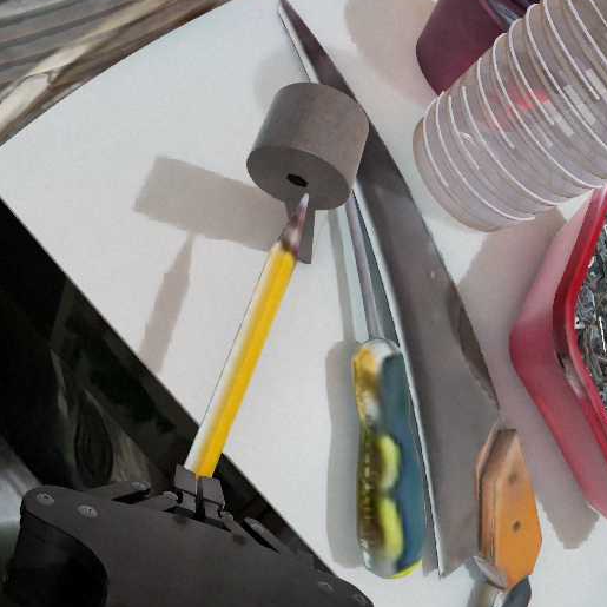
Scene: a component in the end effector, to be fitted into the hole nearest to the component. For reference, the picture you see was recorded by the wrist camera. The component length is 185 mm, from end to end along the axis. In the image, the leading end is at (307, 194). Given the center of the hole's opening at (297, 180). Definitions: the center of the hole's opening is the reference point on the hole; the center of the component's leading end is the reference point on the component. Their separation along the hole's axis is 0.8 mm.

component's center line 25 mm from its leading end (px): (284, 252)
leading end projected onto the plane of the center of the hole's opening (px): (307, 192)
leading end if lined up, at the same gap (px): (296, 182)

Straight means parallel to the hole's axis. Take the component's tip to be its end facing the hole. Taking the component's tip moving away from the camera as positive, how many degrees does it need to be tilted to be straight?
6°

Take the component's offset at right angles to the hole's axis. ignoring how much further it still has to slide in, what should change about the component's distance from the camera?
make it closer

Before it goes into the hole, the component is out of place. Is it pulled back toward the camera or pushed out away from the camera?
Pushed out

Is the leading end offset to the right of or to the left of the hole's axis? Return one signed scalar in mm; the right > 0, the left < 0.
4.9

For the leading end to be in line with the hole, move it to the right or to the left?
left

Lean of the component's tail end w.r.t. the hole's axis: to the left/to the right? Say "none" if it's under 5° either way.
none

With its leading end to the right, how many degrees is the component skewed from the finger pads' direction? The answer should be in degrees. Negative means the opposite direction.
0
